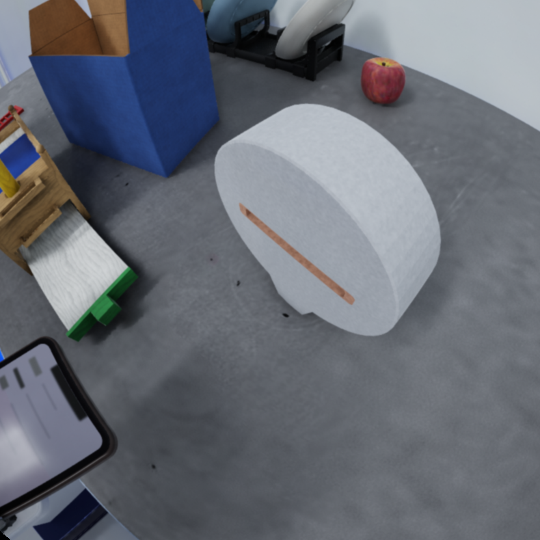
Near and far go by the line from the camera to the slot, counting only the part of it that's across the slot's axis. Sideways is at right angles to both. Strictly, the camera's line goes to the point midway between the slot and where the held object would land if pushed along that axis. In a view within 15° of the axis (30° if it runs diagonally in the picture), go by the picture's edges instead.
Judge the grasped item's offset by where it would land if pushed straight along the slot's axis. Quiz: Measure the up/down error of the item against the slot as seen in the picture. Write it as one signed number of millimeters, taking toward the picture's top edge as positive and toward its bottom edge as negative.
+15.1 mm

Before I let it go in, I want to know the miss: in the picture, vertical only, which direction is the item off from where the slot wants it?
Up

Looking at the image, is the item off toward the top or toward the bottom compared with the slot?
It's off toward the top of the image.

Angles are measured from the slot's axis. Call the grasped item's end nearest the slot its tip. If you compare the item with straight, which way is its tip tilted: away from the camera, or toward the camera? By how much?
Away from the camera, 14 degrees

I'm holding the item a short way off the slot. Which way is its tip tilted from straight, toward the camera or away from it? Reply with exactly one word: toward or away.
away

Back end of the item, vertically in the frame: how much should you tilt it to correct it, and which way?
3°, down

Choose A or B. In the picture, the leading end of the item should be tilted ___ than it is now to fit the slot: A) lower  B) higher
B
